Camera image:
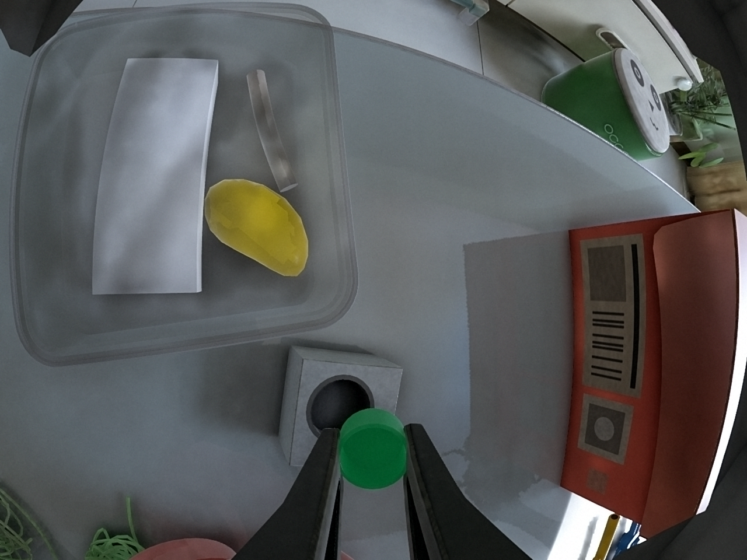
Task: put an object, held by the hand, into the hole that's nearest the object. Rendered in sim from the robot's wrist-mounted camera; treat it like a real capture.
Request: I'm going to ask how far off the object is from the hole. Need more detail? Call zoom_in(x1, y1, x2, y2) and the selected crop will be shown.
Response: zoom_in(270, 350, 440, 520)
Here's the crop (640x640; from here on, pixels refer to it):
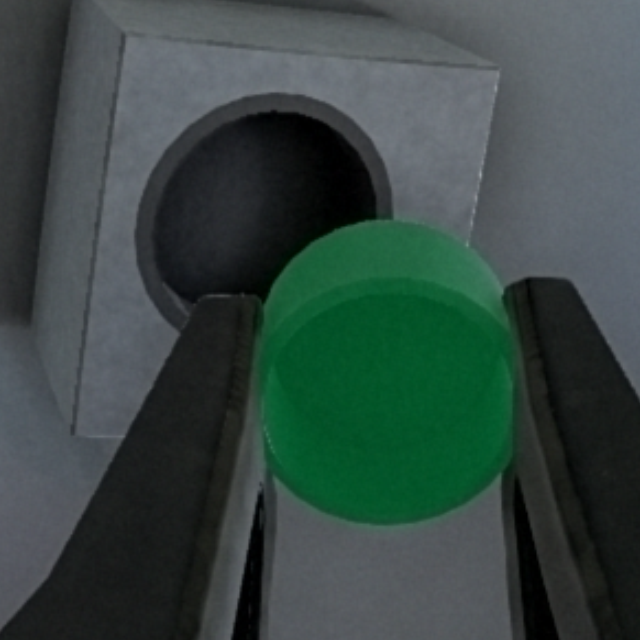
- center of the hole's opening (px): (267, 229)
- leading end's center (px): (385, 339)
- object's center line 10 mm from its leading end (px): (388, 396)
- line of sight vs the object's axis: 27°
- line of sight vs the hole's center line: 27°
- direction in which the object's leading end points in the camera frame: [-0.02, 0.00, 1.00]
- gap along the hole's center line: 23.2 mm
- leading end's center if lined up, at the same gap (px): (357, 323)
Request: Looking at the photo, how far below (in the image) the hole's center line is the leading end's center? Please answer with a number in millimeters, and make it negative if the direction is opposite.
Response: 1.9
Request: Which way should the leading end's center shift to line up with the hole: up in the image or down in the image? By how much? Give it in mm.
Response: up, 1.9 mm
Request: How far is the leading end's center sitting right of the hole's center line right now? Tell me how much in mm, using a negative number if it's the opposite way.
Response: 2.5
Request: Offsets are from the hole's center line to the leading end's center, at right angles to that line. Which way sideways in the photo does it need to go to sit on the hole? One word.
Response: left
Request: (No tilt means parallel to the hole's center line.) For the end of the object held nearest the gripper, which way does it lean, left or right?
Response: left
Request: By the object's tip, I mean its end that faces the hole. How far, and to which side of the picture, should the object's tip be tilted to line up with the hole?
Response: 22° to the left
